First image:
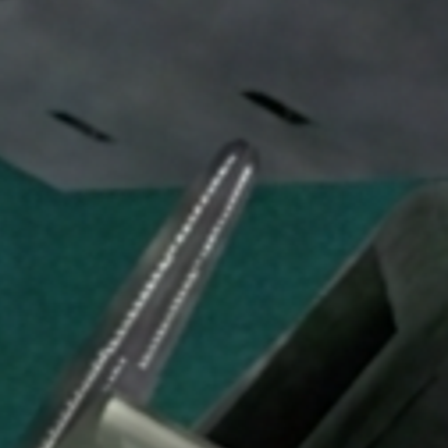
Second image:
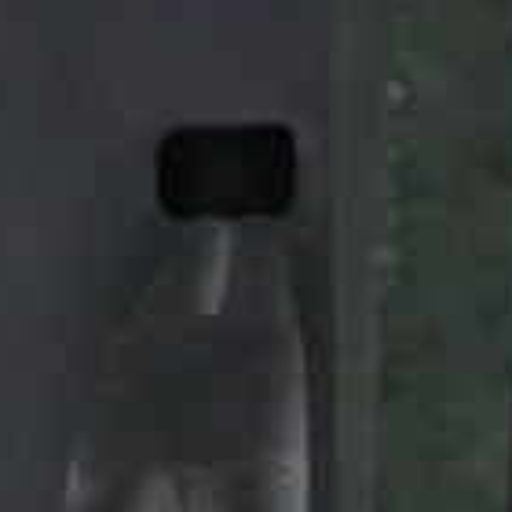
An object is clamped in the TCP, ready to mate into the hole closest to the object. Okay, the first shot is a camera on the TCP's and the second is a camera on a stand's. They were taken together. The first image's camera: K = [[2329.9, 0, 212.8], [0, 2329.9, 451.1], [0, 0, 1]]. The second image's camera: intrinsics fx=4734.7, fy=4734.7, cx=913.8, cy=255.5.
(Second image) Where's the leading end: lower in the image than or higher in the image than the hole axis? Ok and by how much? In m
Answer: 0.002 m lower
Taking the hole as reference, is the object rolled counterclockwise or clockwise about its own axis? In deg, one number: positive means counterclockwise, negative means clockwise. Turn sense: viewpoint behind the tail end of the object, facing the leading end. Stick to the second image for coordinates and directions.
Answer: 0
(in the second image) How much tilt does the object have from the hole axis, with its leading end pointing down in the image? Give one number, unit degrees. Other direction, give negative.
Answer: -10
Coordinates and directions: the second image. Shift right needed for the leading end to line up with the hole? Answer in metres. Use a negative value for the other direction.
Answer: 0.000
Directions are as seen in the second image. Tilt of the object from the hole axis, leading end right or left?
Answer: right
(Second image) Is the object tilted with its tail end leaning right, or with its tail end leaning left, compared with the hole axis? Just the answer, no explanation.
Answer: left
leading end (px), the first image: (248, 143)
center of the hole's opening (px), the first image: (276, 107)
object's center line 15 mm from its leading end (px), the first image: (152, 304)
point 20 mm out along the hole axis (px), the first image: (175, 336)
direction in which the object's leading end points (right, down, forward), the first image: [0.51, -0.86, -0.03]
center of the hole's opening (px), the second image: (229, 180)
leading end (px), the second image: (231, 240)
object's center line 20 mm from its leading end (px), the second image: (207, 379)
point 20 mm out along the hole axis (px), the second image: (237, 208)
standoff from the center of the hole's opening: 0.003 m
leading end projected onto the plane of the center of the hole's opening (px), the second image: (230, 235)
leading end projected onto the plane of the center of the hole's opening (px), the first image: (263, 108)
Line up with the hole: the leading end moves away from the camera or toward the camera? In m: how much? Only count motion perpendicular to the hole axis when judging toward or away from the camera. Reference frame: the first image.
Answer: 0.002 m toward
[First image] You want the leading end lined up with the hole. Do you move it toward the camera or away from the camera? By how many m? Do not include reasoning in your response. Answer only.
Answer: 0.002 m toward
